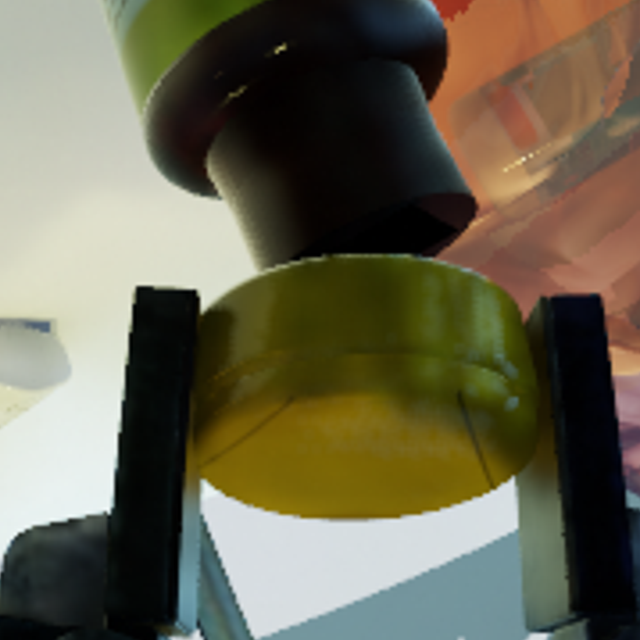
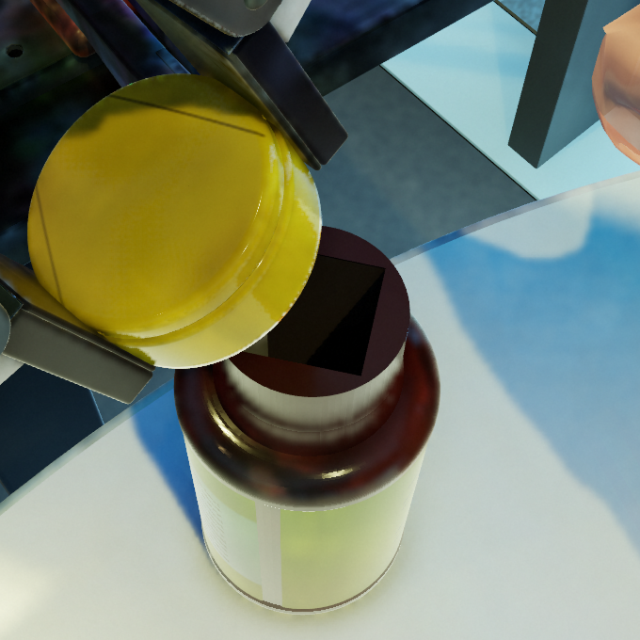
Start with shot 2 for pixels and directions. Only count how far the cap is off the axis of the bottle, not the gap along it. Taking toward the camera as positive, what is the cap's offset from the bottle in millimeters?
-3.1 mm

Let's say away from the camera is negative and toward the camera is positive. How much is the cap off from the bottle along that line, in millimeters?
-3.1 mm

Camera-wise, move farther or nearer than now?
Nearer

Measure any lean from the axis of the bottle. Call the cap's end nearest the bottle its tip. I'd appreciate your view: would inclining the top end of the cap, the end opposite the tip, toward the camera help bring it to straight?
No

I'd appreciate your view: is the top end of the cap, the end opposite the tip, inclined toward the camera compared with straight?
Yes

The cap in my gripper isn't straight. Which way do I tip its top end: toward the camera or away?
Away from the camera.

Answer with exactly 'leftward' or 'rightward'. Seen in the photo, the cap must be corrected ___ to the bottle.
rightward

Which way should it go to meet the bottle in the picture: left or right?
Right

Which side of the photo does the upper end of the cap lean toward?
The left.

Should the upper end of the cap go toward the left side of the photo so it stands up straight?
No
